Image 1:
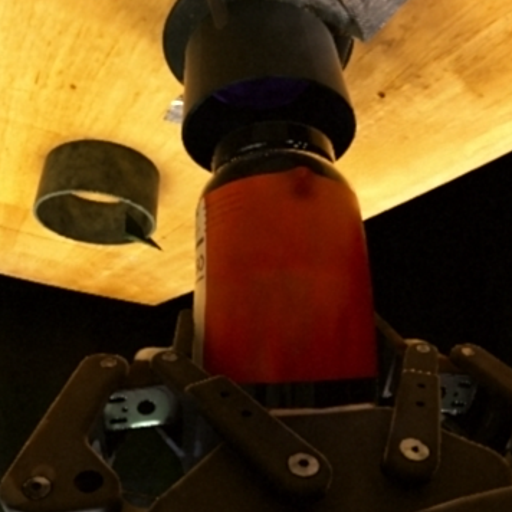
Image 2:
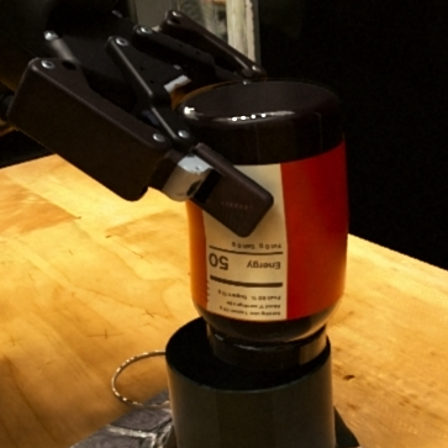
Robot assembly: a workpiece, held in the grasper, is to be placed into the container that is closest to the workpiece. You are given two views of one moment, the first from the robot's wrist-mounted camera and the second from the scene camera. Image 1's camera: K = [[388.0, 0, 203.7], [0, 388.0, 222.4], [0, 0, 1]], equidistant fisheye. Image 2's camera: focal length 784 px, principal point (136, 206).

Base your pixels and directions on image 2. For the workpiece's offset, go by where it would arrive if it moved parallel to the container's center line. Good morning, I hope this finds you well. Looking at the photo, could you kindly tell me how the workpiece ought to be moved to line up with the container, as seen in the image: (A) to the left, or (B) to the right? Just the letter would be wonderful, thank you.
A
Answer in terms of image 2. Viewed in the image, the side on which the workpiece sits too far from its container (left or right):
Right
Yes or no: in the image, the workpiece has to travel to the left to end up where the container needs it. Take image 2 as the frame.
Yes
